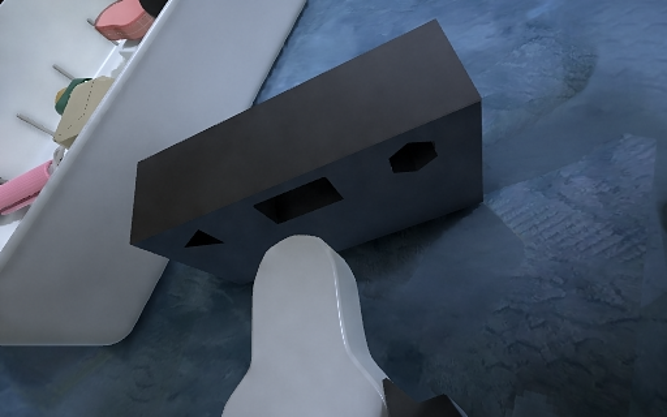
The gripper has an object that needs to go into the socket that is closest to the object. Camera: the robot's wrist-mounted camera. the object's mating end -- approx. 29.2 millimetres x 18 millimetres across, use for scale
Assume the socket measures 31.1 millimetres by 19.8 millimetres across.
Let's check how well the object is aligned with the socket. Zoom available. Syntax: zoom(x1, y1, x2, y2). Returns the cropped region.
zoom(50, 7, 460, 417)
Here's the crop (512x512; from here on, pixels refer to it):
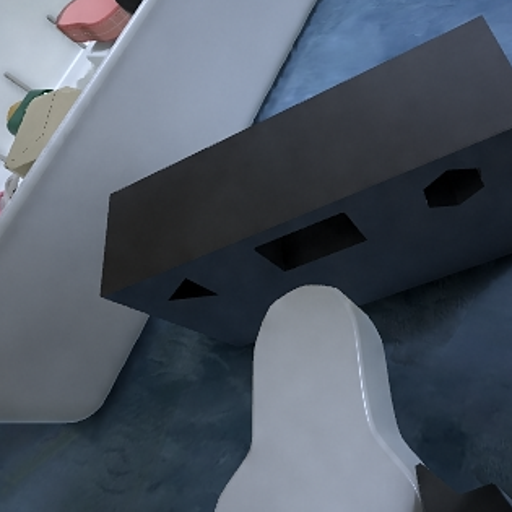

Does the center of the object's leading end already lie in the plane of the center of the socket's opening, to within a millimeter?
No

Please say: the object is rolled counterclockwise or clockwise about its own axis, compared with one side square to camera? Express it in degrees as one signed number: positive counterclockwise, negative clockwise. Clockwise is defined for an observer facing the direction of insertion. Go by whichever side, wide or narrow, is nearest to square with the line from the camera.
26

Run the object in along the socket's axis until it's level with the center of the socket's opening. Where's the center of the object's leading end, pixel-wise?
(305, 231)

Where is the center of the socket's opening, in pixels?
(311, 244)

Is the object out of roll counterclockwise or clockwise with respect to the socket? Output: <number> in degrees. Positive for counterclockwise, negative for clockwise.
1

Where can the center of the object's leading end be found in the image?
(317, 296)

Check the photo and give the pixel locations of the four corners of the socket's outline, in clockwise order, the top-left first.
(252, 248), (343, 211), (367, 240), (284, 271)

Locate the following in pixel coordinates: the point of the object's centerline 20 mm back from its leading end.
(320, 368)

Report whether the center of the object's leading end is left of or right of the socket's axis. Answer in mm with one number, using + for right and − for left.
-1.1

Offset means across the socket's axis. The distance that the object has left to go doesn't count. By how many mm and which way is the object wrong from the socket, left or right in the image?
1.1 mm left

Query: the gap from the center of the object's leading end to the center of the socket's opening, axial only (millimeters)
21.8 mm

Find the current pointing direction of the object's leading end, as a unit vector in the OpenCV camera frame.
[-0.09, -0.86, 0.51]

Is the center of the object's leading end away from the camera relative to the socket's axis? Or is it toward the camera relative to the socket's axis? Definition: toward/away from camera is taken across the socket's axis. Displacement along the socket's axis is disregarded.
Toward

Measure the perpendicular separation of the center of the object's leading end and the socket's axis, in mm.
8.1 mm
